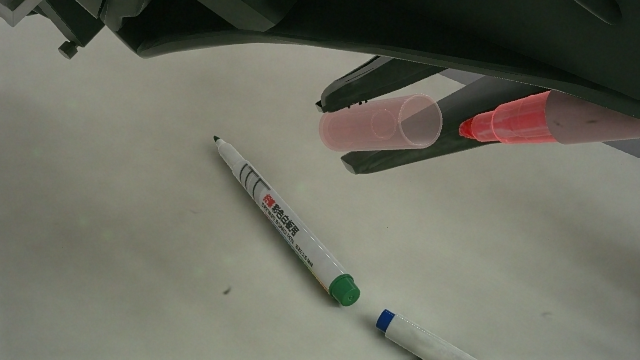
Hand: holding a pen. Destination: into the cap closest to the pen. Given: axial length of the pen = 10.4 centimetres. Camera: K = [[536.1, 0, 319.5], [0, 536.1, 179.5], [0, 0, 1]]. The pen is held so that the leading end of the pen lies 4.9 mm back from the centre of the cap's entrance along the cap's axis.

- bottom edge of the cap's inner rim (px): (422, 144)
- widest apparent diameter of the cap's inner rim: 47 px
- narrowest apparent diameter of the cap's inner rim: 38 px
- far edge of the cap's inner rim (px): (439, 119)
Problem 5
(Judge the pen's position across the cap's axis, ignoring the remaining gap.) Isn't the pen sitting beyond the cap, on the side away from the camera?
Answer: Yes
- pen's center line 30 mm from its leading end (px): (581, 110)
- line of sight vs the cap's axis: 36.4°
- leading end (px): (460, 129)
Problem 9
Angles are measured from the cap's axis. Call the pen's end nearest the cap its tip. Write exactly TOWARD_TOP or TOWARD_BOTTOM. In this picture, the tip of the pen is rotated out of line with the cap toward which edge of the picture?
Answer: TOWARD_BOTTOM
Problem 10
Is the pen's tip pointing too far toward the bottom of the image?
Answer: Yes
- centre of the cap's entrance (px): (420, 121)
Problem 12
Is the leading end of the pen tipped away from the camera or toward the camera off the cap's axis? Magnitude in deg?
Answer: toward, 4.7°
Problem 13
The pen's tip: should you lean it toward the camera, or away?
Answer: away
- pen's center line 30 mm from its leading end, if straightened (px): (573, 122)
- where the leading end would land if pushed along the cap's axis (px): (446, 130)
